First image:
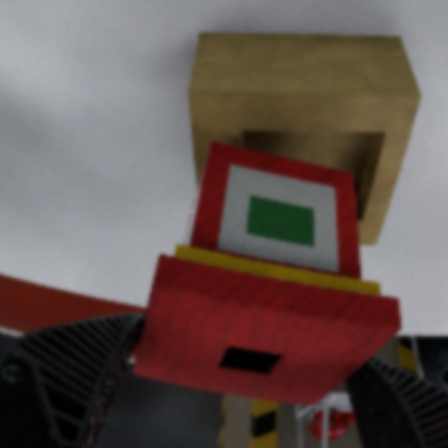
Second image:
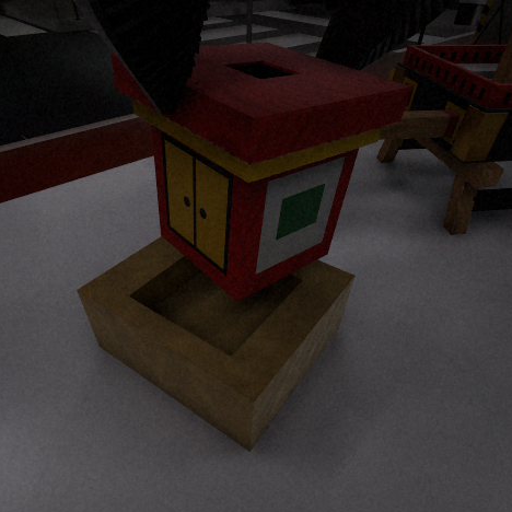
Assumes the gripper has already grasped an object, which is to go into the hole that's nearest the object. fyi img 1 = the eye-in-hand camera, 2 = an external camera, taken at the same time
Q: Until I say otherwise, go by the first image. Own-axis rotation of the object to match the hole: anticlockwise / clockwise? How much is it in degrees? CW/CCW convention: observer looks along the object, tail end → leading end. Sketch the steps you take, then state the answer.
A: Across its leading end, its midline runs from (197, 187) to (328, 216)
Matched to the hole, that would run from (196, 198) to (332, 206)
So it's rolled about 14° clockwise
=> Anticlockwise, 14 deg

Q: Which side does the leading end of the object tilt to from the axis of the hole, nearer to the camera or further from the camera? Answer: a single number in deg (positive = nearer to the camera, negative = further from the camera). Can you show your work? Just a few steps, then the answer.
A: Leading end at (264, 203)
50 mm back along its center line: (254, 313)
If it were straight, that would be at (260, 316)
The difference has a component of 2.8 px nearer to the camera
At about 1.29 px/mm, that's 2.8 / 1.29 = 2.2 mm
Its tail end leans asin(2.2 / 50) = 3° that way, so its leading end points further from the camera
=> -3

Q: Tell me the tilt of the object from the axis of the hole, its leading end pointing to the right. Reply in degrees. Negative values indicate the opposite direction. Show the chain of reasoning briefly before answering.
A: Leading end at (264, 203)
50 mm back along its center line: (254, 313)
If it were straight, that would be at (260, 316)
The difference has a component of 6.1 px to the left
At about 3.0 px/mm, that's 6.1 / 3.0 = 2.0 mm
Its tail end leans asin(2.0 / 50) = 2° that way, so its leading end points to the right
=> 2

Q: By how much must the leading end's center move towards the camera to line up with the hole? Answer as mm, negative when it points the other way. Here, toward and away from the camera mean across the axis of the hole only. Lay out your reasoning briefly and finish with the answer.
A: The first image: leading end at (264, 203), hole at (308, 180)
The second image: leading end at (244, 245), hole at (218, 287)
Let g be the gap along the axis, d the offset away from the first image's camera, and s the offset to the right in the first image
s ≈ -17.9 mm
In the first image it looks 7.9 mm out along the axis: 0.75 g + 0.66 d + 0.04 s = 7.9
In the second image it looks 12.3 mm across the axis (right is positive): -0.82 d - 0.58 s = 12.3
Solving: g = 13.5 mm, d = -2.3 mm
=> -2.3

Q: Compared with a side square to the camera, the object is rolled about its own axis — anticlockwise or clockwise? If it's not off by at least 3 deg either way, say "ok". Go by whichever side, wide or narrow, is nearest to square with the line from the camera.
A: Clockwise
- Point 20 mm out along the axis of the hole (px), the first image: (310, 218)
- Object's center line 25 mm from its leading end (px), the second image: (249, 193)
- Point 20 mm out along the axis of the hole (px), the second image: (217, 251)
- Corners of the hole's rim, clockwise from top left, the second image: (128, 296), (209, 238), (303, 280), (230, 356)
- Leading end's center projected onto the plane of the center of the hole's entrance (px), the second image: (243, 268)
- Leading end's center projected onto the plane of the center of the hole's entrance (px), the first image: (264, 177)
